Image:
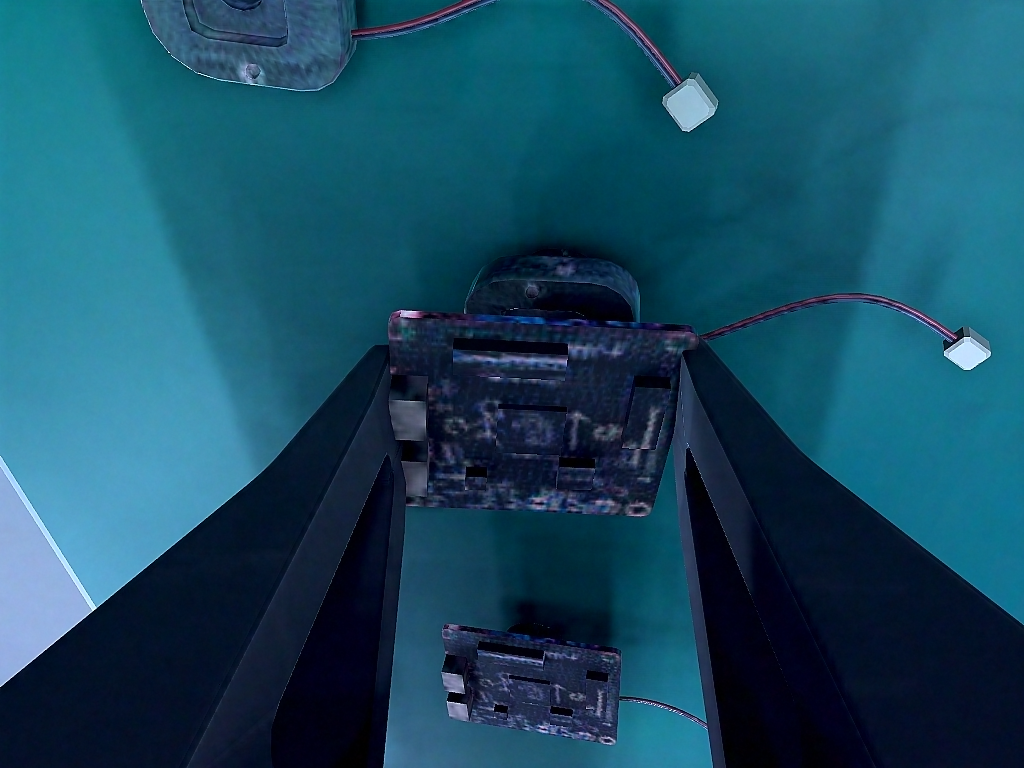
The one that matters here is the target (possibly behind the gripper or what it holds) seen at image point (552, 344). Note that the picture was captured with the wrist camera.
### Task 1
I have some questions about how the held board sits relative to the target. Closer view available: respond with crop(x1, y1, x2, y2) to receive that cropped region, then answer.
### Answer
crop(330, 150, 790, 610)
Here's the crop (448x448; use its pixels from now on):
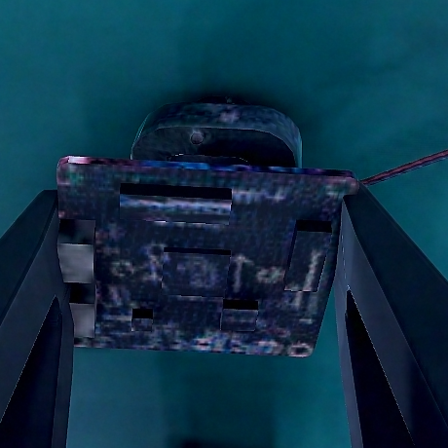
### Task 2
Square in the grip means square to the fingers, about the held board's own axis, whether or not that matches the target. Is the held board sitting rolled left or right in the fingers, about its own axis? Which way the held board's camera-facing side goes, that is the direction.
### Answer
right
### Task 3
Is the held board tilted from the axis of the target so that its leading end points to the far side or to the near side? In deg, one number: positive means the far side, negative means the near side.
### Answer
-1
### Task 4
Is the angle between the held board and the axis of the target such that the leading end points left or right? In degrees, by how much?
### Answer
left, 10°
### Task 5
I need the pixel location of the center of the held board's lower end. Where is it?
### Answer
(198, 260)
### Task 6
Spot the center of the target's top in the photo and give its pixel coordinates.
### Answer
(216, 189)
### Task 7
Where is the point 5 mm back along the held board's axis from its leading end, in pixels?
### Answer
(198, 287)
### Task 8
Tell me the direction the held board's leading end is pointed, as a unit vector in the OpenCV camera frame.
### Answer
[0.01, -0.72, 0.69]
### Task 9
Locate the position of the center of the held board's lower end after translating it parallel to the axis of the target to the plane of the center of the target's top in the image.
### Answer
(215, 189)
